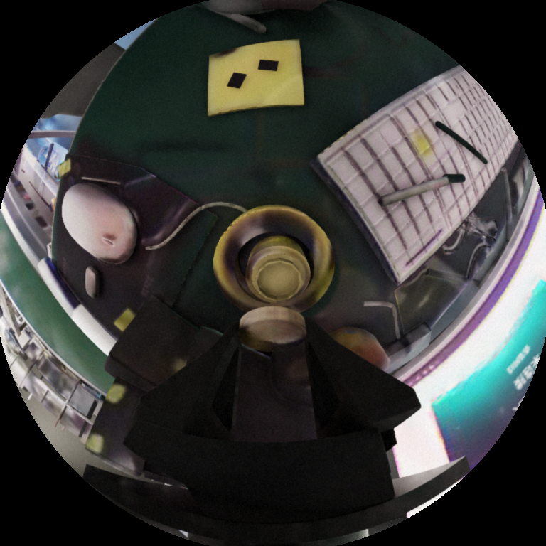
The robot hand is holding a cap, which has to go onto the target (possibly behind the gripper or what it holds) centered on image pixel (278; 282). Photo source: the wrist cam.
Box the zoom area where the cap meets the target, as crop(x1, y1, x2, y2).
crop(180, 230, 340, 390)
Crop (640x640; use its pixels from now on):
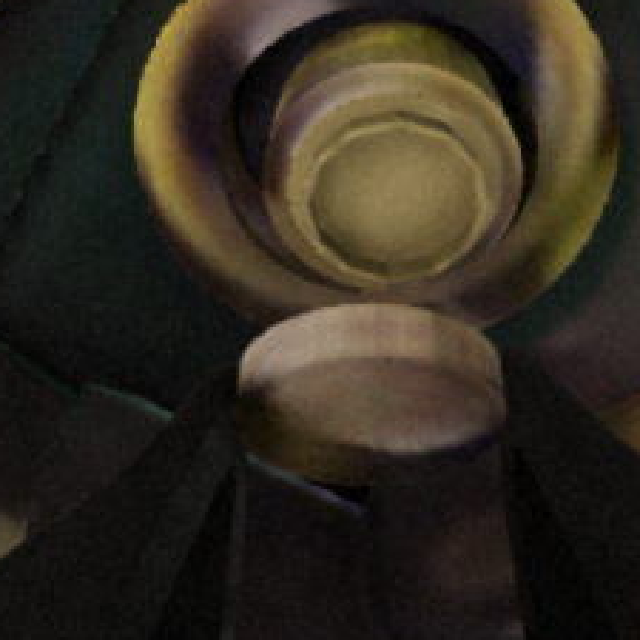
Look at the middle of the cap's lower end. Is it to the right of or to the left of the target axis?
left
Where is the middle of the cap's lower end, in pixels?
(370, 382)
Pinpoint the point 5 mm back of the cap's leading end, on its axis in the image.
(370, 411)
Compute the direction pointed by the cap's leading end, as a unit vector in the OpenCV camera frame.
[-0.02, -0.68, 0.74]
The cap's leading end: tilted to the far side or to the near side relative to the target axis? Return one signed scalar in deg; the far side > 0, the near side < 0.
-15
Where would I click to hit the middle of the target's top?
(395, 206)
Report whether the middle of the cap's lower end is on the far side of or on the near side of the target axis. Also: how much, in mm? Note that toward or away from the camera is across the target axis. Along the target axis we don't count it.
far side, 10.6 mm
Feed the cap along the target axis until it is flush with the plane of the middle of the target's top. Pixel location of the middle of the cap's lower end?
(367, 256)
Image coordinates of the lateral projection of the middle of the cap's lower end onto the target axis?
(405, 327)
